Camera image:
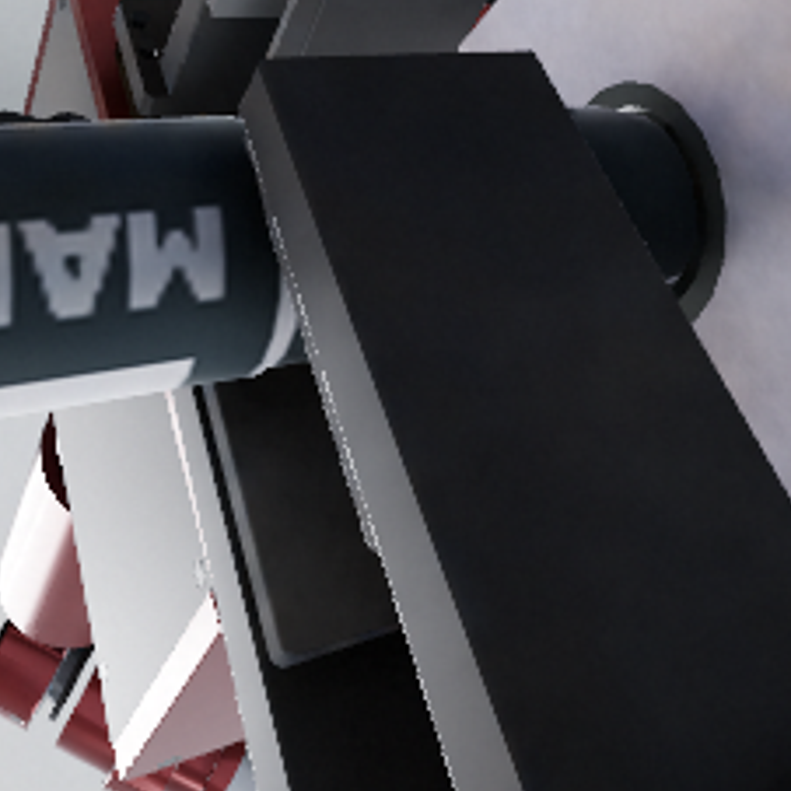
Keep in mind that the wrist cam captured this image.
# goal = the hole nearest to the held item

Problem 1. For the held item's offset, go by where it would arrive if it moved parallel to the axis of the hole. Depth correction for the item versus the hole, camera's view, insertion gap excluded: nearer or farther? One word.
farther
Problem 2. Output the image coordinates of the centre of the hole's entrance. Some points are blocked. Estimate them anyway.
(634, 207)
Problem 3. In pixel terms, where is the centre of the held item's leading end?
(630, 204)
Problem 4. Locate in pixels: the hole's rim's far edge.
(574, 213)
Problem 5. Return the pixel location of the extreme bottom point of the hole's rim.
(648, 312)
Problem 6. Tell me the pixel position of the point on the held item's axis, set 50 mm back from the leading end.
(210, 246)
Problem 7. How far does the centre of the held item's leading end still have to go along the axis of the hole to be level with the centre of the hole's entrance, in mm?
2 mm
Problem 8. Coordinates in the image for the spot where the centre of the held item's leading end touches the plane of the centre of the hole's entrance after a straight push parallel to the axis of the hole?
(645, 202)
